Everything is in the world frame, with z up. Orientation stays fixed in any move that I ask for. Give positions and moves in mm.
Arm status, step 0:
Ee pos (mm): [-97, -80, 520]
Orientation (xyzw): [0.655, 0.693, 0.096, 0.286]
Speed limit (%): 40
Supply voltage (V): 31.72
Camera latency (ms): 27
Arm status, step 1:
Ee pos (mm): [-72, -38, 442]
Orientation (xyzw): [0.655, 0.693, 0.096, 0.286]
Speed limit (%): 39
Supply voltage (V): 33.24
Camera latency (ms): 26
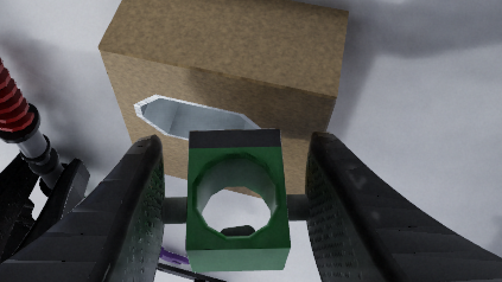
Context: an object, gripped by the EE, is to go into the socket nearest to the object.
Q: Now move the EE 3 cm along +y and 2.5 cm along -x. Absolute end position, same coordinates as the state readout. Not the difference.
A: [-97, -8, 442]
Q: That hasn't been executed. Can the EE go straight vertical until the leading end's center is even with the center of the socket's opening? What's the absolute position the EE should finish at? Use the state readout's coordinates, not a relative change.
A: [-72, -38, 432]
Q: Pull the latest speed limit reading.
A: 39%
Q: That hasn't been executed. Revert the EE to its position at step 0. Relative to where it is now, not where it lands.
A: [-25, -42, 78]
